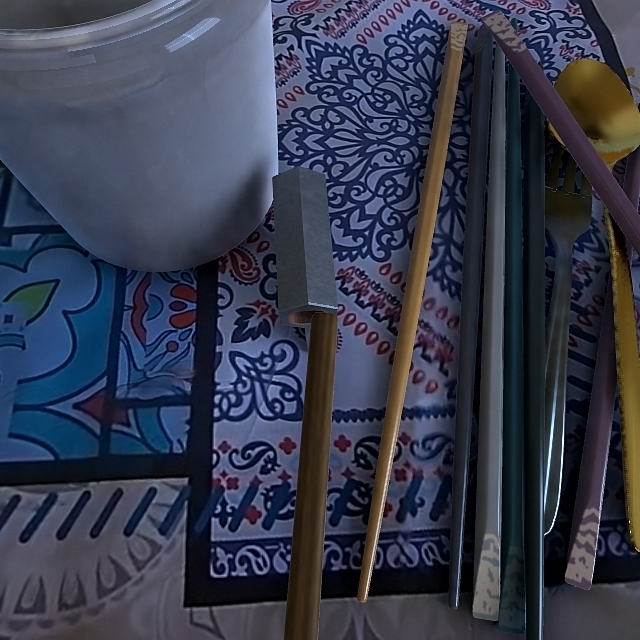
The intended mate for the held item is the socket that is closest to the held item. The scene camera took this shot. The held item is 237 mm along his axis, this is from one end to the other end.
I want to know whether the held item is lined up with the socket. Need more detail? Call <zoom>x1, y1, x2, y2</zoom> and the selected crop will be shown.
<zoom>250, 240, 410, 400</zoom>
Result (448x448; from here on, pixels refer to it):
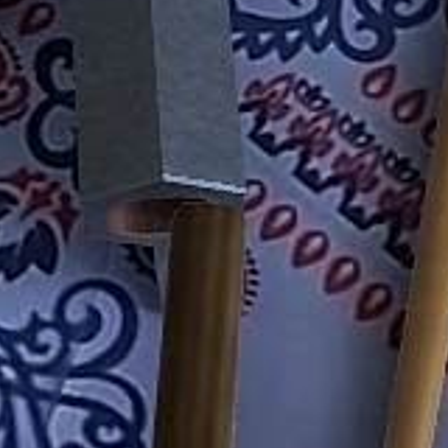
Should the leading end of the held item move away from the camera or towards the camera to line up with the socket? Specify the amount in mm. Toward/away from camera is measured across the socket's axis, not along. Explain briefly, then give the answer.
Leading end at (209, 215), socket at (163, 216)
Gap along the axis ≈ 3.4 mm
Pushed straight in, it lands at (206, 182)
Its miss has a component of 30.5 px towards the camera
Scale that way ≈ 3.83 px/mm
Offset = 30.5 / 3.83 = 8.0 mm
=> away, 8.0 mm
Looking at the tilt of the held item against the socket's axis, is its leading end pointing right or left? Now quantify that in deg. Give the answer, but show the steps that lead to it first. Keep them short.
Leading end at (209, 215)
10 mm back along its center line: (202, 312)
If it were straight, that would be at (218, 315)
The difference has a component of 15.5 px left
At about 10.8 px/mm, that's 15.5 / 10.8 = 1.4 mm
Its tail end leans asin(1.4 / 10) = 8° that way, so its leading end points right
=> right, 8°
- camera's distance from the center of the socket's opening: 14.0 cm
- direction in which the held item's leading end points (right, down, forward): [0.07, -0.90, 0.43]
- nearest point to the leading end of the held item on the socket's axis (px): (165, 247)
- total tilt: 9°
